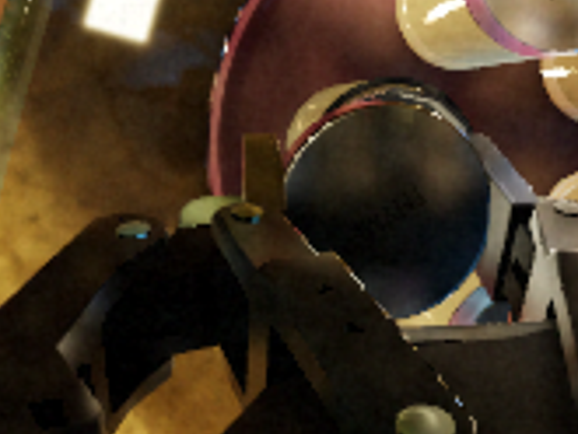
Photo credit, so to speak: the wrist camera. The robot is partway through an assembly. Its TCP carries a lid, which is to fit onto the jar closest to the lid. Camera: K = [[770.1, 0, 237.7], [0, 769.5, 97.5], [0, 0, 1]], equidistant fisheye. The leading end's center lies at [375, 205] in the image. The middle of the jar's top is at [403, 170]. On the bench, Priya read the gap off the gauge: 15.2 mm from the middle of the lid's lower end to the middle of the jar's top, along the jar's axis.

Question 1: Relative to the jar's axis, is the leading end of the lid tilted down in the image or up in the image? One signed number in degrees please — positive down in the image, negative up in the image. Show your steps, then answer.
Leading end at [375, 205]
10 mm back along its center line: [384, 212]
If it were straight, that would be at [384, 212]
The difference has a component of 0.6 px down in the image
At about 5.07 px/mm, that's 0.6 / 5.07 = 0.1 mm
Its back end leans asin(0.1 / 10) = 1° that way, so its leading end points up in the image
=> -1

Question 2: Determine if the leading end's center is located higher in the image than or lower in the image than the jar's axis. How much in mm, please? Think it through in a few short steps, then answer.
Leading end at [375, 205], jar at [403, 170]
Gap along the axis ≈ 15.2 mm
Pushed straight on, it lands at [363, 196]
Its miss has a component of 25.6 px down in the image
Scale that way ≈ 4.37 px/mm
Offset = 25.6 / 4.37 = 5.9 mm
=> Lower, 5.9 mm
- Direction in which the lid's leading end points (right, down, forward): [-0.01, -0.01, 1.00]
